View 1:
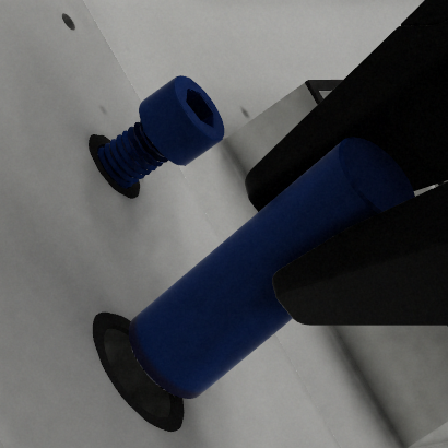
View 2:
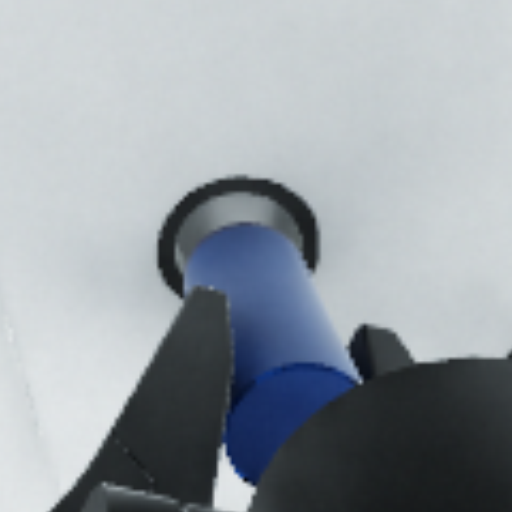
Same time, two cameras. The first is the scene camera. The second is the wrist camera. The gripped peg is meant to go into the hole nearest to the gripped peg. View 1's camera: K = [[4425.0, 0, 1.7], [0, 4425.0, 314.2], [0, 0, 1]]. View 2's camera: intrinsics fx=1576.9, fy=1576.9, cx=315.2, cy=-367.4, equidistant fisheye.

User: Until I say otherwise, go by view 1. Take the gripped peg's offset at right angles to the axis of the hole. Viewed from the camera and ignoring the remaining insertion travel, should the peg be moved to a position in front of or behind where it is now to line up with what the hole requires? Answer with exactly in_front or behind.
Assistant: in_front

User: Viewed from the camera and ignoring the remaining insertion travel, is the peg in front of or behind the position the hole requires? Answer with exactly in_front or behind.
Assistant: behind

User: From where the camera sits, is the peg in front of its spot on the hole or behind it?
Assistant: behind

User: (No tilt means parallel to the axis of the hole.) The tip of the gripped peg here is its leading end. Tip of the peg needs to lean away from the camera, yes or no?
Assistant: No

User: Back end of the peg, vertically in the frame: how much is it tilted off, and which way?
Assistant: 5°, up

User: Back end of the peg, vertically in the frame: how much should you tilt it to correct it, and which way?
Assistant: 5°, down
